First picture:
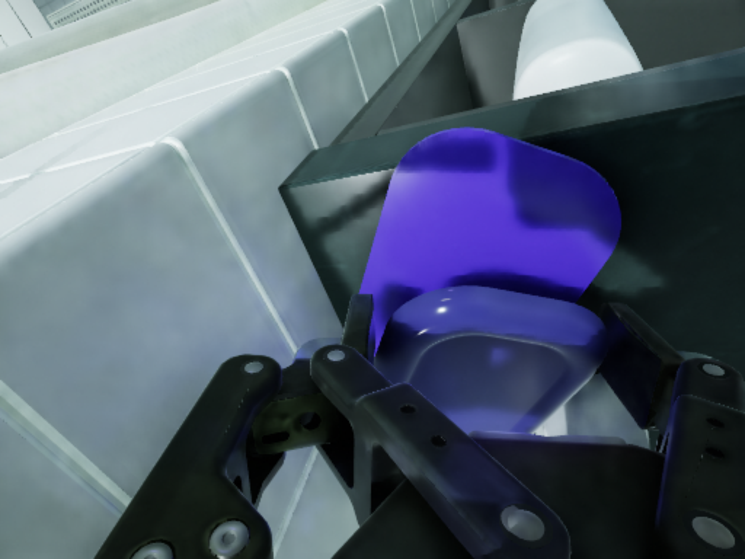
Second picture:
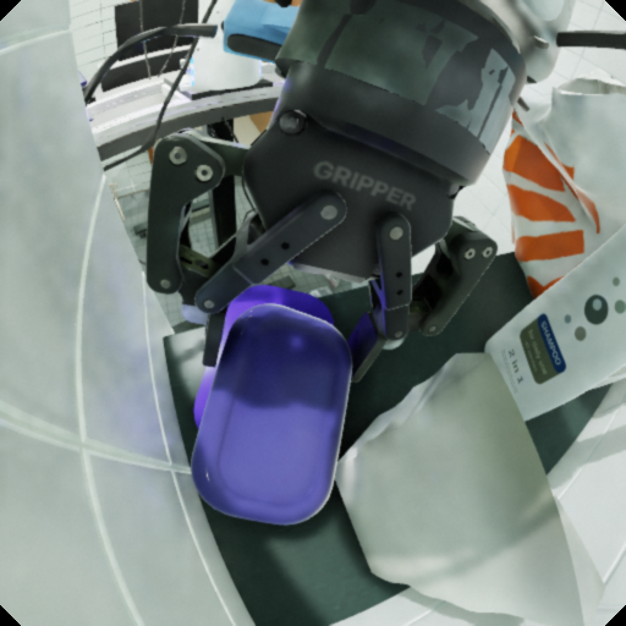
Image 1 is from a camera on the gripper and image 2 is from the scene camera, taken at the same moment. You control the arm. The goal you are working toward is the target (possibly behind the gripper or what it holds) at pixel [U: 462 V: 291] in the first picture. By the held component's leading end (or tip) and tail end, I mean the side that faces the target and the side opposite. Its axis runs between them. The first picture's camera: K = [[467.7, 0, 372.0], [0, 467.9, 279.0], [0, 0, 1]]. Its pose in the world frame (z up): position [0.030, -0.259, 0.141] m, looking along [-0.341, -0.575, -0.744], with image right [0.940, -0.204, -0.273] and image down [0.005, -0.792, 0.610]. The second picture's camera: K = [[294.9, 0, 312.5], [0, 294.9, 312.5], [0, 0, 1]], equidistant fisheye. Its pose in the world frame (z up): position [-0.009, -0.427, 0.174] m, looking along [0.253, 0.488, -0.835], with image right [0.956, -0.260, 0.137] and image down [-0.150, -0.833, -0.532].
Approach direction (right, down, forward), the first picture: [0.27, -0.61, 0.74]
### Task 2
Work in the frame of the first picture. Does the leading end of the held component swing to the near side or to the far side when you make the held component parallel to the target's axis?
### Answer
Far side
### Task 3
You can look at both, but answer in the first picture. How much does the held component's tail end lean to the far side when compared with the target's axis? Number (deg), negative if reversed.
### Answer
7
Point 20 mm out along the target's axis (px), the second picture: [268, 348]
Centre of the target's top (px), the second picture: [268, 363]
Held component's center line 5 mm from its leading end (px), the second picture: [281, 410]
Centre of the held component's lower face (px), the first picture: [460, 393]
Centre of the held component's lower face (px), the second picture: [278, 411]
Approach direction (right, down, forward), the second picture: [-0.14, 0.53, 0.84]
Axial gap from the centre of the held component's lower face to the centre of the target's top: 17 mm
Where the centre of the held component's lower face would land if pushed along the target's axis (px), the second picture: [277, 418]
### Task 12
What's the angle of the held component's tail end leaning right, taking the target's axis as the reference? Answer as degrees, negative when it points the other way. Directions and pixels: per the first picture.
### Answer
13
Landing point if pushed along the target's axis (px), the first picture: [465, 358]
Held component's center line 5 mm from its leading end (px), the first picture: [461, 405]
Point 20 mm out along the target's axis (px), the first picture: [454, 331]
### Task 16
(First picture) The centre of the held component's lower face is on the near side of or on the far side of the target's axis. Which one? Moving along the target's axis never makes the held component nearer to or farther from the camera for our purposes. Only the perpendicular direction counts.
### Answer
Far side
